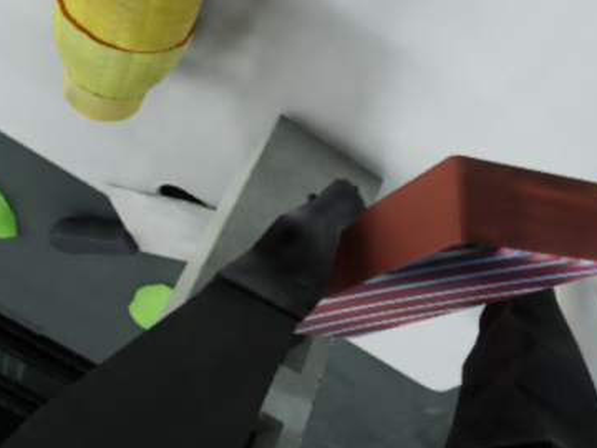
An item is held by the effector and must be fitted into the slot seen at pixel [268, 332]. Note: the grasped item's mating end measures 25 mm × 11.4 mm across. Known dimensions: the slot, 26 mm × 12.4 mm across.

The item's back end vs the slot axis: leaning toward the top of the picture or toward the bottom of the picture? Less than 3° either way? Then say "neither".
down
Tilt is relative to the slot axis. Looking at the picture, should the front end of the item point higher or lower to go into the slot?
lower
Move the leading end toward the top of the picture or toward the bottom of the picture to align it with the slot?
up
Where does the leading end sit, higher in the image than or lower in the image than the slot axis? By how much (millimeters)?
5.6 mm lower
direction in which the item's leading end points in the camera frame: [-0.38, 0.38, 0.85]
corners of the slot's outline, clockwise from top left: [237, 290], [314, 335], [300, 375], [219, 329]
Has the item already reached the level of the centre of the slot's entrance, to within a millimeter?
no
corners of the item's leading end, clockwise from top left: [253, 277], [354, 288], [355, 338], [250, 330]
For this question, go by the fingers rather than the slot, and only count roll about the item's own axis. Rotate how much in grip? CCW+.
-24.0°
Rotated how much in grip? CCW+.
+24.0°
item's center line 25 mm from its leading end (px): [355, 288]
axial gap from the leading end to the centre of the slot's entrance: 36.0 mm
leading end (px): [305, 308]
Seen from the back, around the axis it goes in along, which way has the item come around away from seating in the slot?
Counterclockwise
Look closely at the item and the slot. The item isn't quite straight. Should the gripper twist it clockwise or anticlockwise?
clockwise
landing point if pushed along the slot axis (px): [242, 349]
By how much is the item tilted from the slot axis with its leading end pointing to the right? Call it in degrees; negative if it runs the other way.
4.5
